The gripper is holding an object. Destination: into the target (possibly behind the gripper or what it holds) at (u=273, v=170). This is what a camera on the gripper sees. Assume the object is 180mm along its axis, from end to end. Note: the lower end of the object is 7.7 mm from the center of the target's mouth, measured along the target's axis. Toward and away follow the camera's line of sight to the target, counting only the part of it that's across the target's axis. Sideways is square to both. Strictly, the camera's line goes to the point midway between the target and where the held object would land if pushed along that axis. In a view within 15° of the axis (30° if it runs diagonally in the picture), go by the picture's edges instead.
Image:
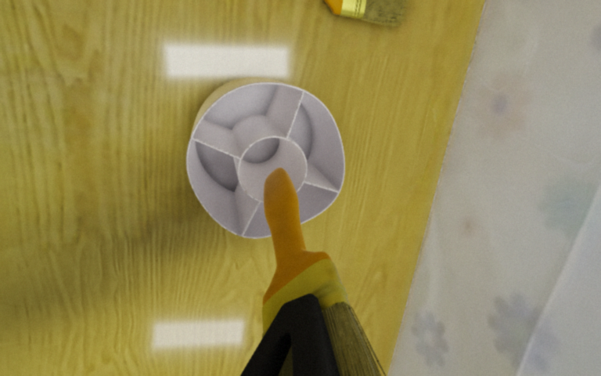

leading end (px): [274, 173]
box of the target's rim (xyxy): [239, 137, 305, 201]
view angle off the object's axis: 24°
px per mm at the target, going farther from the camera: 1.3
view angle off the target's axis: 19°
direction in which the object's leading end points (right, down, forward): [-0.15, -0.44, 0.89]
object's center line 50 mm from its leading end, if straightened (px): [289, 199]
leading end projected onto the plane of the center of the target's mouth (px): [273, 170]

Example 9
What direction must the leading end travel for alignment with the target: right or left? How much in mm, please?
right, 0.1 mm

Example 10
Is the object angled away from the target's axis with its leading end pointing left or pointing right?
right

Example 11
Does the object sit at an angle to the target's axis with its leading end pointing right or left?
right

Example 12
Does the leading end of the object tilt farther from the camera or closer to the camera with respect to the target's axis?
closer
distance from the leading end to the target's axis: 0.3 mm
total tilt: 8°
